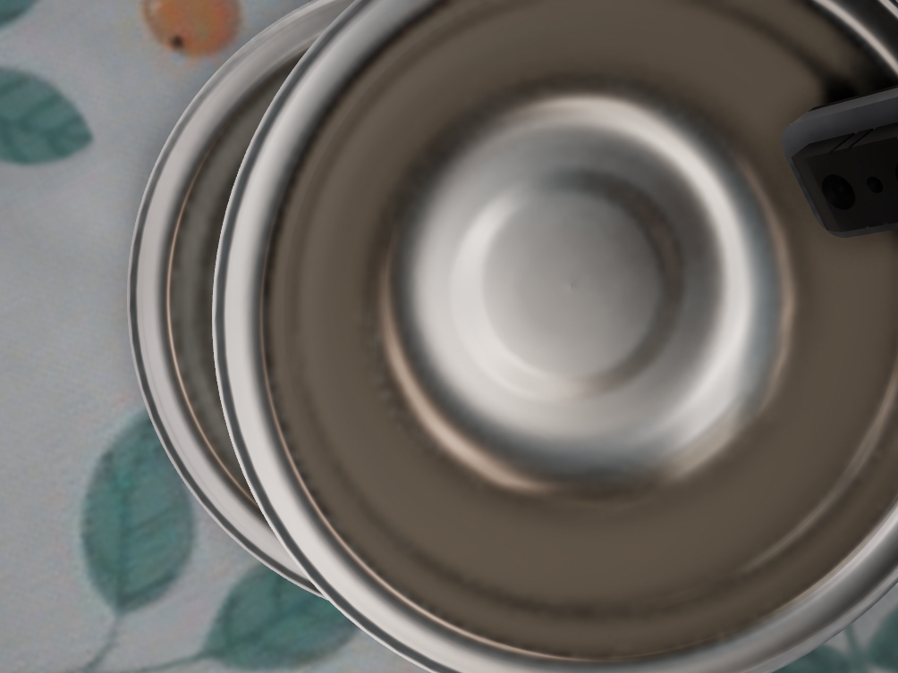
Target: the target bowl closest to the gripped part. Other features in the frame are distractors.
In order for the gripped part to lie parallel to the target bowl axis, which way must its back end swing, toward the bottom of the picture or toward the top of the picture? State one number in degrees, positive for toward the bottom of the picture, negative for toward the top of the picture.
-13.6

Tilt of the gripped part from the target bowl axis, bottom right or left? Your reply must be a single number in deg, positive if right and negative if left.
-8.7

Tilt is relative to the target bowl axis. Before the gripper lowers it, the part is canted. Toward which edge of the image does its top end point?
Right

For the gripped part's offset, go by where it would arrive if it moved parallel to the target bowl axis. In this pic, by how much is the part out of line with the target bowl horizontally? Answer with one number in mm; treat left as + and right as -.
-21 mm

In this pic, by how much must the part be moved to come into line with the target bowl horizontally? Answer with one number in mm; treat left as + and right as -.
+21 mm

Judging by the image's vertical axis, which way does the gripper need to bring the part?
Up

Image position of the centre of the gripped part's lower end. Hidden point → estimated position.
(568, 284)

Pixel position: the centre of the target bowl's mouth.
(459, 291)

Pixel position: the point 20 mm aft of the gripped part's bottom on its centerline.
(592, 298)

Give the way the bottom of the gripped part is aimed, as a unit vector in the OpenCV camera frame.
[-0.14, -0.16, 0.98]

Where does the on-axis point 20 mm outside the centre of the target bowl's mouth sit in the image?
(458, 279)

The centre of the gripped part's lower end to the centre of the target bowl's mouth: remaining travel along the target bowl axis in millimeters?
Can't tell exactly when looking along the axis: roughly 15 to 48 mm. A side view would settle it.

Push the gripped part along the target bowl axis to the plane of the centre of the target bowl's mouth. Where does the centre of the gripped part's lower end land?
(562, 295)

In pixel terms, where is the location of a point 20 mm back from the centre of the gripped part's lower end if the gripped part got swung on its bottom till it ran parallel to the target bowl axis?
(575, 271)
